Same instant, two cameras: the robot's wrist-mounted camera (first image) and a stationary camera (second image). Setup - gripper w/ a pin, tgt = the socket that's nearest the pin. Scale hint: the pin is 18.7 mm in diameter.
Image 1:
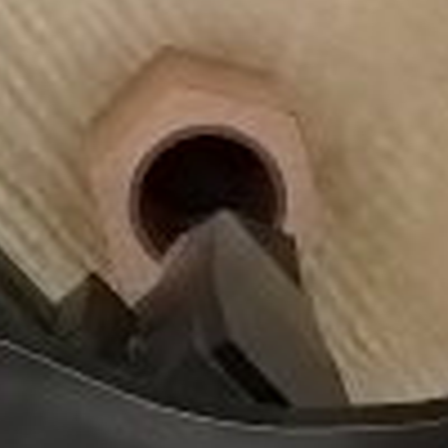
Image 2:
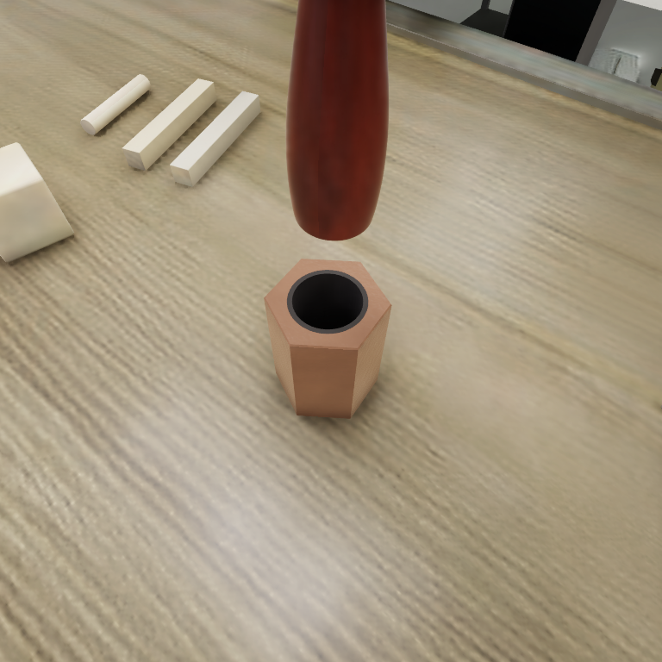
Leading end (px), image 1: (225, 284)
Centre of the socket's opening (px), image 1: (207, 203)
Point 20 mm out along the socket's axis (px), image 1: (216, 235)
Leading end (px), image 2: (333, 214)
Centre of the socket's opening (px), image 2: (327, 300)
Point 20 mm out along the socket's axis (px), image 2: (328, 248)
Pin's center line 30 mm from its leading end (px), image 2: (339, 73)
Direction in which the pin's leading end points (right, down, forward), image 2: [-0.03, 0.56, 0.83]
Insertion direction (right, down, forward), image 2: [-0.01, 0.57, 0.82]
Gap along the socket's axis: 33 mm
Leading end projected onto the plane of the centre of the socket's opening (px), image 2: (331, 309)
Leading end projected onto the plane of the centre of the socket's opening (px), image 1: (210, 224)
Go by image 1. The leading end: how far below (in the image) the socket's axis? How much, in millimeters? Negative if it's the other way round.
3
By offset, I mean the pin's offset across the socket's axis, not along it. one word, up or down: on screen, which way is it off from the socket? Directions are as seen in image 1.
down
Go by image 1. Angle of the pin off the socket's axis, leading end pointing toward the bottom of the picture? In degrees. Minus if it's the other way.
-1
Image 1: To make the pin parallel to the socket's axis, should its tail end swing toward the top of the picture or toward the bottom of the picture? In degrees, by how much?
Up, 1 degree
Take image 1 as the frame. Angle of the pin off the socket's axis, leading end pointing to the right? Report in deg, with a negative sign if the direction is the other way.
0
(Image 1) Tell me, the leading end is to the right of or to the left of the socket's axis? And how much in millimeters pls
0 mm
